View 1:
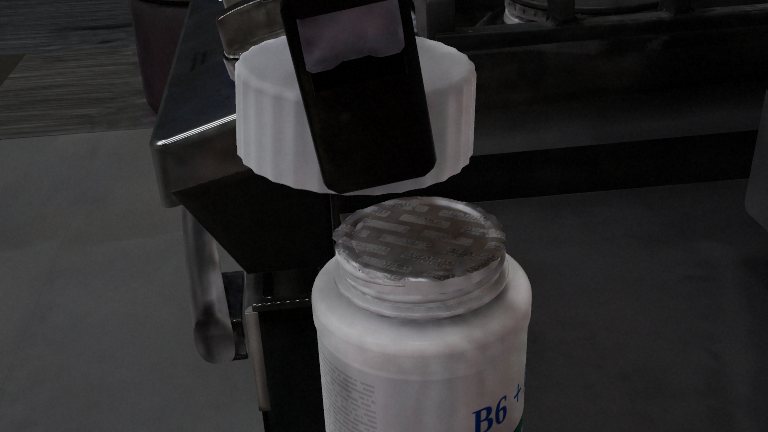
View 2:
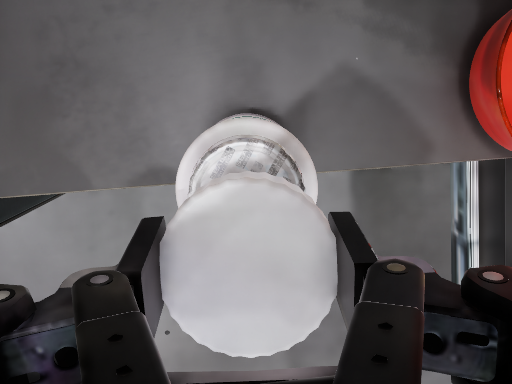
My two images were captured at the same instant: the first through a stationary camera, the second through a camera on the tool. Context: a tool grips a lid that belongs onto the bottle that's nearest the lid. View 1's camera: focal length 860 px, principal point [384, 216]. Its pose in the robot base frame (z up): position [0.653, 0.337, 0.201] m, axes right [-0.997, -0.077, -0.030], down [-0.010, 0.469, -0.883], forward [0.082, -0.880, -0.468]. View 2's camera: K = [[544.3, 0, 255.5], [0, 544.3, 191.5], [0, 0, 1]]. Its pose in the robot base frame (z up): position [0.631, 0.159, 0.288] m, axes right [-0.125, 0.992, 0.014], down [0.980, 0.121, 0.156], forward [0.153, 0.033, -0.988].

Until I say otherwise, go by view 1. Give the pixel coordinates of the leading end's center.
[355, 145]

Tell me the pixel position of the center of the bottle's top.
[419, 233]

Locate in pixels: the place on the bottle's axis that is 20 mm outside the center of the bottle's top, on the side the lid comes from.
[418, 155]

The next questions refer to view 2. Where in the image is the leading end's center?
[249, 254]

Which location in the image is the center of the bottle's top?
[246, 197]

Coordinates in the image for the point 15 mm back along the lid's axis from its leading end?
[248, 266]

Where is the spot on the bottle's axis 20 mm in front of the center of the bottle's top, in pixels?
[246, 208]

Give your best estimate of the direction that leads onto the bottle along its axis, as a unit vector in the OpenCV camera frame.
[-0.01, -0.16, 0.99]

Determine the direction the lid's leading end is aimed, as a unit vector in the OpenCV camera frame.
[0.00, -0.10, 1.00]

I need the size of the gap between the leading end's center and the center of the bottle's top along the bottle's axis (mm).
23.4 mm

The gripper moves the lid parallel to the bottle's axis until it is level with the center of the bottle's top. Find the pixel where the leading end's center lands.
[249, 236]

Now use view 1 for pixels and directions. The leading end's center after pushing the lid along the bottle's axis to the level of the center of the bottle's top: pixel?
[359, 238]

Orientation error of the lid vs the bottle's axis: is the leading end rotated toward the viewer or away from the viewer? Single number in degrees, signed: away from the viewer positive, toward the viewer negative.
-0.9

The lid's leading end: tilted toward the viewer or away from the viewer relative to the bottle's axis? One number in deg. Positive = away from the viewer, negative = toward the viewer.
-0.9

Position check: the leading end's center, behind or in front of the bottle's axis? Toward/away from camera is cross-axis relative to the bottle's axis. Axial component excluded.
in front
